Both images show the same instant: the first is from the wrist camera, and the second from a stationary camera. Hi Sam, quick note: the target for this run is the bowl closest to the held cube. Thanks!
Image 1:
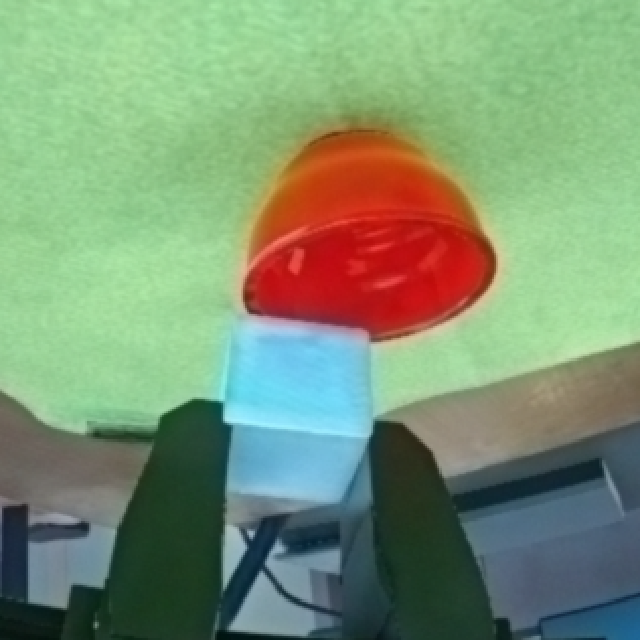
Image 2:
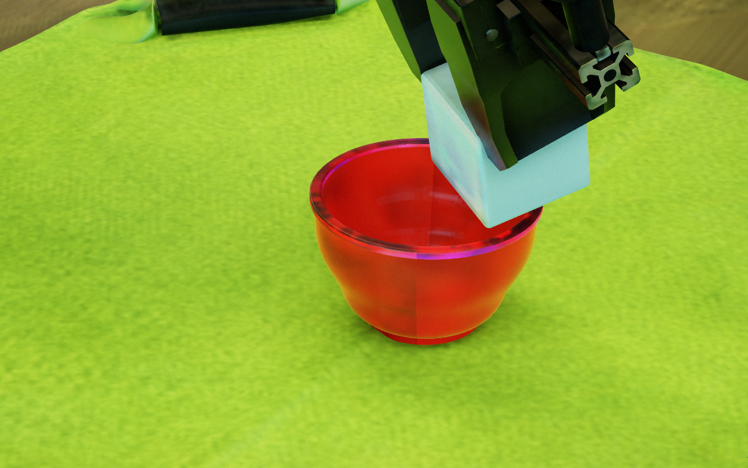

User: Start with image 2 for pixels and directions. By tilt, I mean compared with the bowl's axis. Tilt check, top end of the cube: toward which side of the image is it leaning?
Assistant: Left
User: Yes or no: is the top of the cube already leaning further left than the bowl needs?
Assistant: yes
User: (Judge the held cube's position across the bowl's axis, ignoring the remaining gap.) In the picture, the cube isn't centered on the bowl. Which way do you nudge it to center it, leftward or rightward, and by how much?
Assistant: Leftward, 17 mm
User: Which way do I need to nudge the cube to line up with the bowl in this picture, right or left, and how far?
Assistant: Left, 17 mm
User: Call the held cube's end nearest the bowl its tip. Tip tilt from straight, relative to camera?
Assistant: 14° away from the camera.
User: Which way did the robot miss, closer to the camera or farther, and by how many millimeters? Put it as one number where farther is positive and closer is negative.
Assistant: -7 mm
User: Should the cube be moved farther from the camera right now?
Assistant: Yes
